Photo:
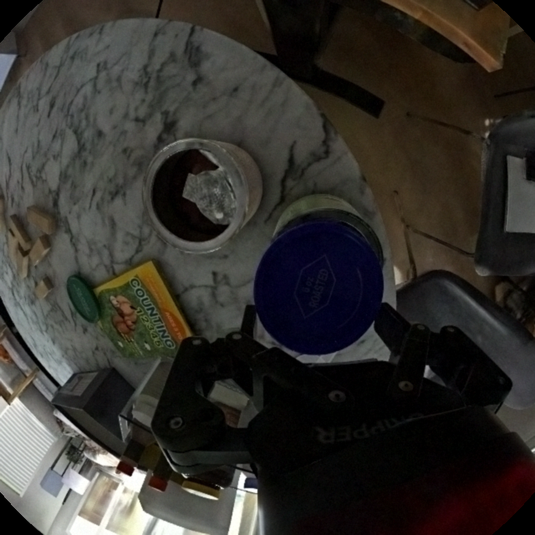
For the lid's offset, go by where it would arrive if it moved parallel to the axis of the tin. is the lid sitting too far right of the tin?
no
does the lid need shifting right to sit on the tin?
yes
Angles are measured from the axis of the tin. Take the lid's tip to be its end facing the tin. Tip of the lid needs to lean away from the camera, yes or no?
No
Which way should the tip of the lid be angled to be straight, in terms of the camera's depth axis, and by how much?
Toward the camera, 19°
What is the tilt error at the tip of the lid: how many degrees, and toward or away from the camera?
19° away from the camera
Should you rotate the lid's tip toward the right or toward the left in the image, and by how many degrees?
Toward the right, 15°
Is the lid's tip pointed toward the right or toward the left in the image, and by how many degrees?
Toward the left, 15°
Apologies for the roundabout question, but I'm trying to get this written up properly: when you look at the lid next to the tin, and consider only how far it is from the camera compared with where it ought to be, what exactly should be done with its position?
Move it closer to the camera
